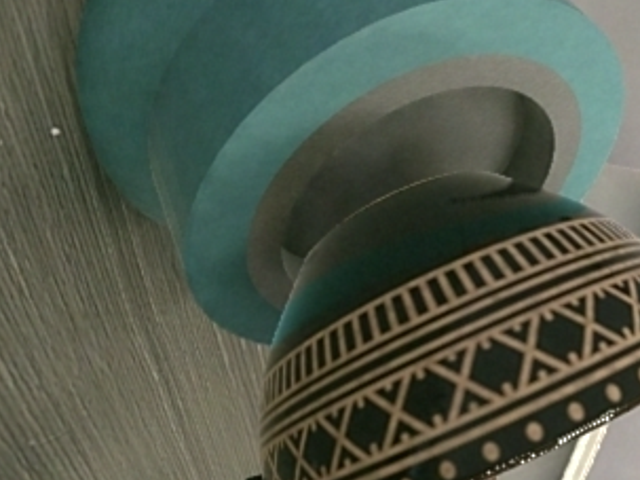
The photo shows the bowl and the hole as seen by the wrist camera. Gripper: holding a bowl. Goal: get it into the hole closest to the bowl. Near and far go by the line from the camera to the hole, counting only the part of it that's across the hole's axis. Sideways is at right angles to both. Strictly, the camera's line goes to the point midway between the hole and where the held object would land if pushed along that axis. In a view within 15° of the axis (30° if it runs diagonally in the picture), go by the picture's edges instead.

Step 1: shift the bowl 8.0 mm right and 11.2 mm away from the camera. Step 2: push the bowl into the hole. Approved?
Not yet. Swing the bowl's back end 5° right and 14° toward the camera, pivoting on its leading end. Then make that move, and guide it straight in.
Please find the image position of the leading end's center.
(402, 227)
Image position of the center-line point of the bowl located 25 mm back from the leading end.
(444, 316)
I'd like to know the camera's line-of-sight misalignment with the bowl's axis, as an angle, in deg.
72
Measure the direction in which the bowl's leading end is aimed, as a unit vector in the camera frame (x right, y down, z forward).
[-0.38, -0.90, 0.23]
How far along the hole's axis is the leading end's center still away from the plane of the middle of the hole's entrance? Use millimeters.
8.2 mm
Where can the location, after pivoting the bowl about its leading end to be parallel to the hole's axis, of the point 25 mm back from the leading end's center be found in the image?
(448, 306)
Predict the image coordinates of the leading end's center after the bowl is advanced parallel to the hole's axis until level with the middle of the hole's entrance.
(388, 204)
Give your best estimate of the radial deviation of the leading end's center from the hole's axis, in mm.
13.7
